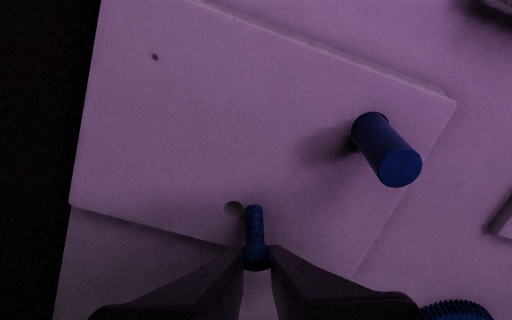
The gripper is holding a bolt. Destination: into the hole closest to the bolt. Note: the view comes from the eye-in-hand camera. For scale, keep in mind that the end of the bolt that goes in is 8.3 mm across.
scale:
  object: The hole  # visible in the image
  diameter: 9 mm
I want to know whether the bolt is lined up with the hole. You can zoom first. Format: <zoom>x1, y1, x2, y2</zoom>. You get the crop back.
<zoom>220, 180, 330, 290</zoom>
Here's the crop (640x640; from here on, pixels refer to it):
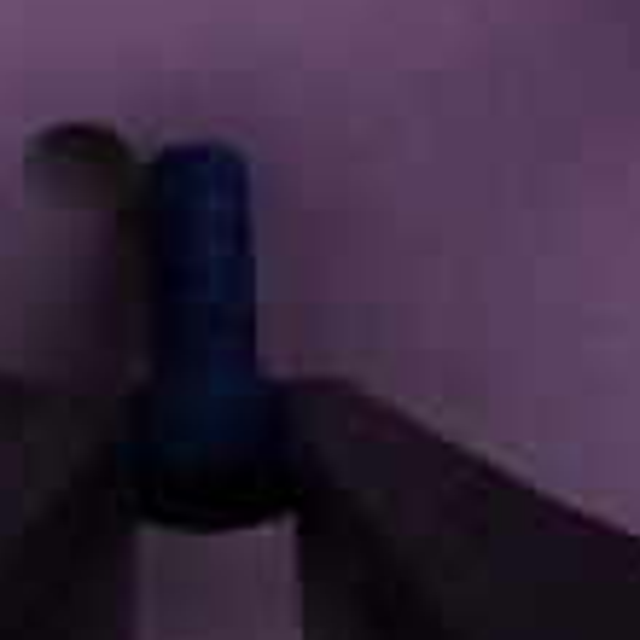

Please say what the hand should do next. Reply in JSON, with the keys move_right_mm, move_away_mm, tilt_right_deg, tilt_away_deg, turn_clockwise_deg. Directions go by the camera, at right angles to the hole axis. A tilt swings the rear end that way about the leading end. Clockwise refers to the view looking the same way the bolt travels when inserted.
{"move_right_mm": -9.9, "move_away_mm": 2.3, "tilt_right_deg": -2, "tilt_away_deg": -26, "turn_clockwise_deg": 0}

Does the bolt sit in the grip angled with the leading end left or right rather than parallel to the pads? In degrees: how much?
left, 1°

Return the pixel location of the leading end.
(197, 167)

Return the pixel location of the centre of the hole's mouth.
(77, 169)

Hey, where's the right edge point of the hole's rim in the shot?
(132, 169)

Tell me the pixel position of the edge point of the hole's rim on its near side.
(76, 123)

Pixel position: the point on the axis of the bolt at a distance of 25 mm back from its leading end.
(214, 460)

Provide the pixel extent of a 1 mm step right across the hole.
12.1

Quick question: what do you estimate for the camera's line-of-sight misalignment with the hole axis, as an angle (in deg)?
34°

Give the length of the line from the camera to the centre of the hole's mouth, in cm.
18.2 cm

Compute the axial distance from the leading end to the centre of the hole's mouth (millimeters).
3 mm

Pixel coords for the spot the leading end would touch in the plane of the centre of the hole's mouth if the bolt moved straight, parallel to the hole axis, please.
(196, 145)

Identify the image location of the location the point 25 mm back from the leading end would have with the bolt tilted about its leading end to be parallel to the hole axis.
(206, 365)
